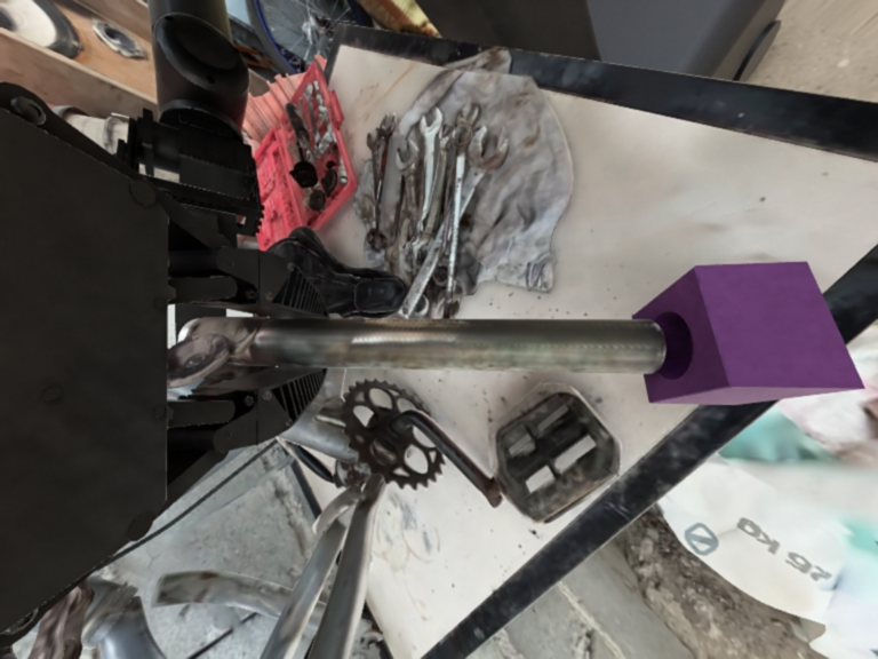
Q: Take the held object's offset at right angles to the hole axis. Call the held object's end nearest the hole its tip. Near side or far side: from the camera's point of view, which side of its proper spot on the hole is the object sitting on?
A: Far side

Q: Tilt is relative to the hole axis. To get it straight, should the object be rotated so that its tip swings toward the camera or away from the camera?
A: Toward the camera
